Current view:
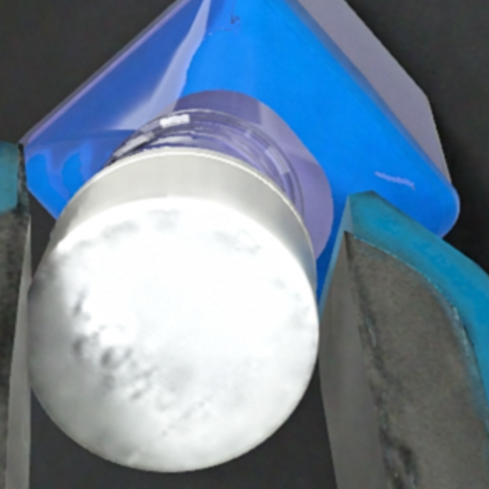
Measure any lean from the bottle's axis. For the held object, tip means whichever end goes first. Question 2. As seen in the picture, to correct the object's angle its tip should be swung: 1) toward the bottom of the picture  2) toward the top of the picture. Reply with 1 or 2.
1

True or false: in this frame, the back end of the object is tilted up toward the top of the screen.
False

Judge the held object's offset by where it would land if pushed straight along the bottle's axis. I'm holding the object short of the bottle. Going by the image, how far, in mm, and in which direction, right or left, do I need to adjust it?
4.2 mm, left

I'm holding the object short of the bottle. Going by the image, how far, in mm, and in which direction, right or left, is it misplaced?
4.2 mm, right

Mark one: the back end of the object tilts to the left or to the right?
right
